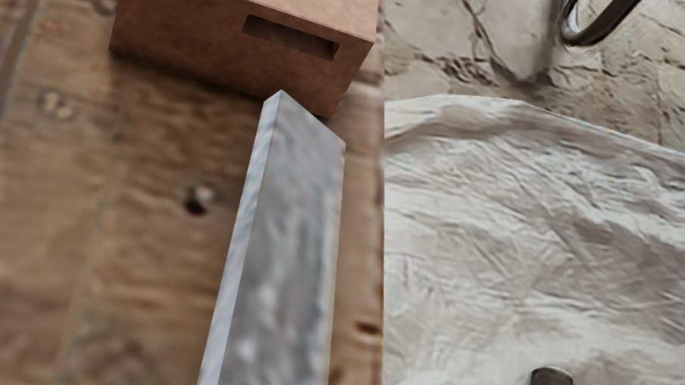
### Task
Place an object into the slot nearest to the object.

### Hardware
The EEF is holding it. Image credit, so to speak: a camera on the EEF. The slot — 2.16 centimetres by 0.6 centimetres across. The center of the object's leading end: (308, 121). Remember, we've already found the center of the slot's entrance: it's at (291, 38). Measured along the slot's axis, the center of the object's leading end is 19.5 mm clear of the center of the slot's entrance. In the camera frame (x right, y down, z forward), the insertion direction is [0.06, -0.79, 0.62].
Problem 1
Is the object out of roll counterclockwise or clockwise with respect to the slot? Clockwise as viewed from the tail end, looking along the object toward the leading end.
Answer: Clockwise

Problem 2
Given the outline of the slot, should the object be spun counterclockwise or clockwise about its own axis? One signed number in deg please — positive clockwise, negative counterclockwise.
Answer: -27

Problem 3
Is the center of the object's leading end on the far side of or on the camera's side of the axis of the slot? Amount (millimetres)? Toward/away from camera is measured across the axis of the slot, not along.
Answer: Far side, 5 mm

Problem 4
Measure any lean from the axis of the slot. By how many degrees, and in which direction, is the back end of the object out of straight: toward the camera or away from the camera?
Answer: 10°, toward the camera

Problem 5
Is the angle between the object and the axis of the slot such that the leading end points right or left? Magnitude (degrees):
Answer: Right, 1°
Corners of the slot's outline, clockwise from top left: (248, 13), (340, 44), (331, 61), (241, 32)
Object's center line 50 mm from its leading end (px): (279, 304)
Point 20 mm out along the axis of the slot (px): (280, 104)
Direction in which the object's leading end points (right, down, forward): [0.05, -0.66, 0.75]
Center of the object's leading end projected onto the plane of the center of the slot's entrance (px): (316, 57)
